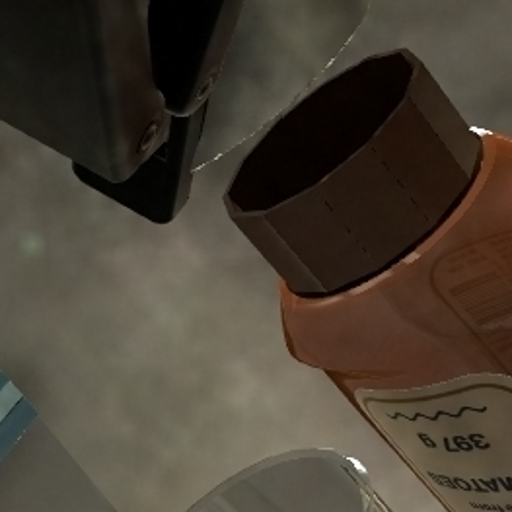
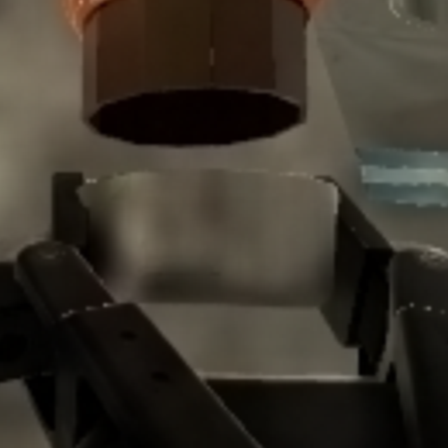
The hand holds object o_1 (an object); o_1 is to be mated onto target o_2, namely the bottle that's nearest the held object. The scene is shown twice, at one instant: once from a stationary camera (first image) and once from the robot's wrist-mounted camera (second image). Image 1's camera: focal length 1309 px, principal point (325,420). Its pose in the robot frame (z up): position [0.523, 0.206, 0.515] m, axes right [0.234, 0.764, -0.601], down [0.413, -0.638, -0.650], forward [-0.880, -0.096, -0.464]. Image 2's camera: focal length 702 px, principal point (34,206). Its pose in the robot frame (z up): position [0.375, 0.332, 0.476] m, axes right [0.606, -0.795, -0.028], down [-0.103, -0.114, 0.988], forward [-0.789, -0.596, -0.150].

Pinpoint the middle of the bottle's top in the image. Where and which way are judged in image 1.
(318,130)

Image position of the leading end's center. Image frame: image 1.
(256,81)

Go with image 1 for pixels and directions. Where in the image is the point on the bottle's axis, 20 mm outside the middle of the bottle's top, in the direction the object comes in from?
(253,49)

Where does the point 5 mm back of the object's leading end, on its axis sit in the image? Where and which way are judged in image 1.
(239,61)

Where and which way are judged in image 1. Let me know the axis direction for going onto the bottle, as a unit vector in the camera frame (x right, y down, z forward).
[0.60, 0.65, 0.46]

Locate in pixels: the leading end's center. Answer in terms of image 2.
(201,192)

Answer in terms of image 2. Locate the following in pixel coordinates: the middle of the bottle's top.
(191,122)

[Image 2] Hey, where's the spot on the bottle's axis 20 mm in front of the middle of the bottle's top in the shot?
(191,213)

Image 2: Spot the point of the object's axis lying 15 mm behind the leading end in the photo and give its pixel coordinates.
(201,261)

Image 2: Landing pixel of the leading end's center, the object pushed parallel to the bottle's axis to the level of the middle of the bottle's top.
(201,124)

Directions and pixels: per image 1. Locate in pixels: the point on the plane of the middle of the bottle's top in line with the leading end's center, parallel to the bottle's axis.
(305,141)

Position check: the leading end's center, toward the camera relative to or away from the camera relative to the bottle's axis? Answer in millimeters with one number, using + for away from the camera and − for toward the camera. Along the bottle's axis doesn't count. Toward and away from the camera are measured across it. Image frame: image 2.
2

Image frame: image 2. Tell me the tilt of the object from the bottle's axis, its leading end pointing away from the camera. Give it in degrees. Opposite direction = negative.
-0.6

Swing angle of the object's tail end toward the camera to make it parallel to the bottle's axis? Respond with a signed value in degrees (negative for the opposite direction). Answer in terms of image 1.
0.9
